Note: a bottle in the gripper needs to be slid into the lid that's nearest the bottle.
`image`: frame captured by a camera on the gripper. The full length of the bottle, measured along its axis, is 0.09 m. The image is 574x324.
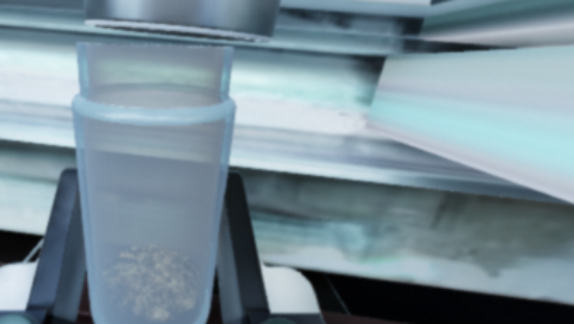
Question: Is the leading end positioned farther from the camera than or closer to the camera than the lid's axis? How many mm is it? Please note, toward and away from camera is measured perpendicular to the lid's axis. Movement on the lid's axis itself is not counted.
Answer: Unclear from this view: probably between 22.0 mm closer and 7.0 mm farther. A closer look or another angle would help.
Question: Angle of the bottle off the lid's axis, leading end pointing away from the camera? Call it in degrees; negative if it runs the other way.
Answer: +0.1
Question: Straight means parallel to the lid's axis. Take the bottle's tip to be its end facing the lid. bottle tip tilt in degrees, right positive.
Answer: -3.5
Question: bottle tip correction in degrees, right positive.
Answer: 3.5
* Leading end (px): [155, 44]
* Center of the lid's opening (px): [177, 33]
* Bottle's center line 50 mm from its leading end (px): [152, 214]
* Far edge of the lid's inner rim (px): [174, 35]
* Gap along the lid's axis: 2.9 mm
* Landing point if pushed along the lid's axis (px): [156, 31]
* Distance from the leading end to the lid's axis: 5.2 mm
